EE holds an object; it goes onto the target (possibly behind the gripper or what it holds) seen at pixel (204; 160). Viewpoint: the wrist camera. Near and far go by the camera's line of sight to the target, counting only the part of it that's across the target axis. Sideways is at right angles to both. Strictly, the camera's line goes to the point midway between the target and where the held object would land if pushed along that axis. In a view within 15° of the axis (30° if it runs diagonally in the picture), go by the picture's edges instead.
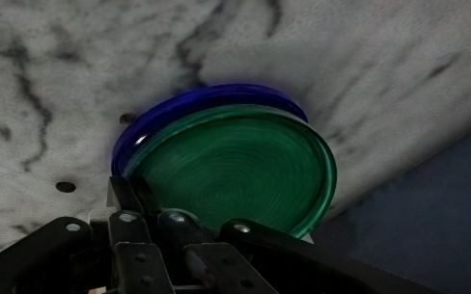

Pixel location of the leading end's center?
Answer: (216, 193)
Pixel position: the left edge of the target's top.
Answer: (115, 185)
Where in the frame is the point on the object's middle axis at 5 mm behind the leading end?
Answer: (219, 200)
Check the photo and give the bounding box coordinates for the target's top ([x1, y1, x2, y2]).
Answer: [111, 92, 310, 207]
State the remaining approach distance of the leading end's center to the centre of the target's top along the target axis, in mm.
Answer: 19 mm
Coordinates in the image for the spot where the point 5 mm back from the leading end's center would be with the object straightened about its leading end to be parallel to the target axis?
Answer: (219, 202)
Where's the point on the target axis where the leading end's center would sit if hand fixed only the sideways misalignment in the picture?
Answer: (215, 194)
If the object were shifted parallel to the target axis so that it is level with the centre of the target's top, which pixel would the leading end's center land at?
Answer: (205, 159)
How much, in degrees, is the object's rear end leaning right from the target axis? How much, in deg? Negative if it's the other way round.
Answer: 3
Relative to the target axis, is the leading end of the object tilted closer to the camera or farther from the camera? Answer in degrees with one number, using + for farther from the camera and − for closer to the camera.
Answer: 19
